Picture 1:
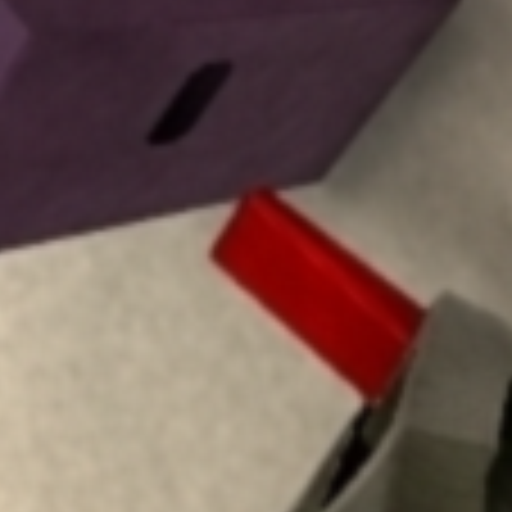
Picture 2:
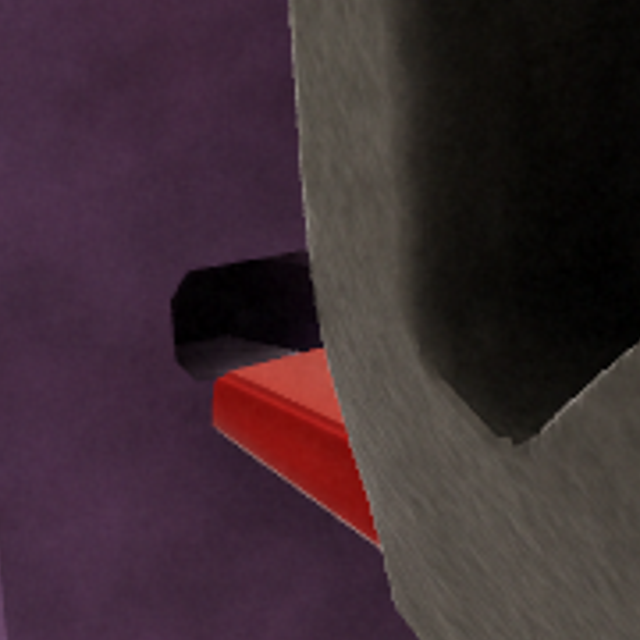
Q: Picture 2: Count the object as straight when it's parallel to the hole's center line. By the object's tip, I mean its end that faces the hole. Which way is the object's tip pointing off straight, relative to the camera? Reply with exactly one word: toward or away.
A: toward
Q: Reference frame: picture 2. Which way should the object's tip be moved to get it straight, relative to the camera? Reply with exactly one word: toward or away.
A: away
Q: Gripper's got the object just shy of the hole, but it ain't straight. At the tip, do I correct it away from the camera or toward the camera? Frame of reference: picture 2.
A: Away
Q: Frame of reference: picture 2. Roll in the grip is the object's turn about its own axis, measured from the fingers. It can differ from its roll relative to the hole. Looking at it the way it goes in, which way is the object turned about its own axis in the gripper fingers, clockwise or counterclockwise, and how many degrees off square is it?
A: 4° counterclockwise
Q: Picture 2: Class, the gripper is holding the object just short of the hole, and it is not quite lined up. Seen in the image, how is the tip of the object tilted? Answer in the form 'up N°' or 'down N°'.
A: up 11°
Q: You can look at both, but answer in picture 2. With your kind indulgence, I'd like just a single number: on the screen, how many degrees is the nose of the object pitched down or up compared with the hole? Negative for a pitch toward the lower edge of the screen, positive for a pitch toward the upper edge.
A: +11°
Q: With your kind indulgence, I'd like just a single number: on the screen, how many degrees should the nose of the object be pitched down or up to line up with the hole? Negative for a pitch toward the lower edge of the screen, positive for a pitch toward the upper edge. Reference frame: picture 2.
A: -11°
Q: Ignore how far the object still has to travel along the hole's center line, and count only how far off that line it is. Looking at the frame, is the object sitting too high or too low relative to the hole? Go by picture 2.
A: Too low
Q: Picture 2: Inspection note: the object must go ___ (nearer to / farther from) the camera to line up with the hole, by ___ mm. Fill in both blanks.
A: Farther from, 6 mm
